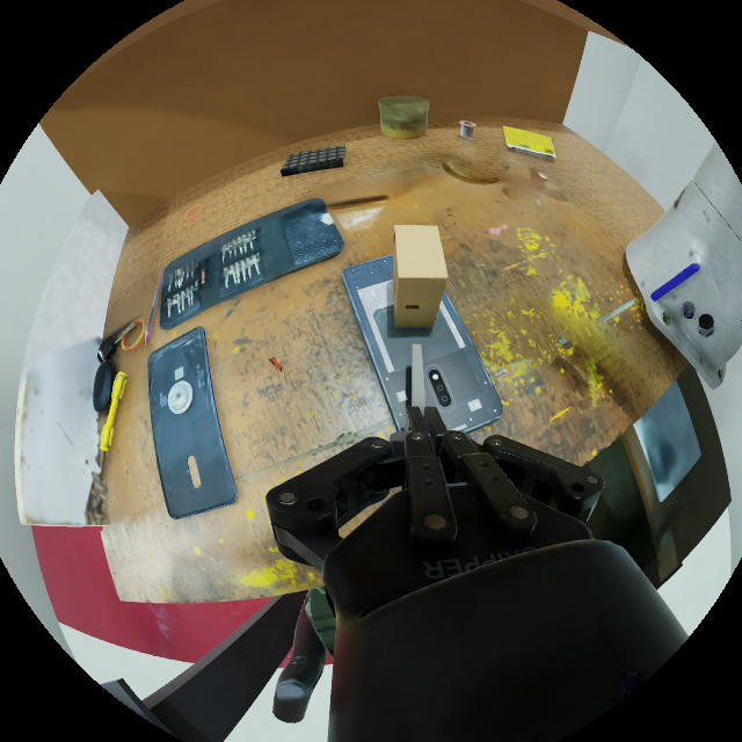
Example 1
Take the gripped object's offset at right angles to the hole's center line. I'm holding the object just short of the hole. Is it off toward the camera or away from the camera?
It's off away from the camera.
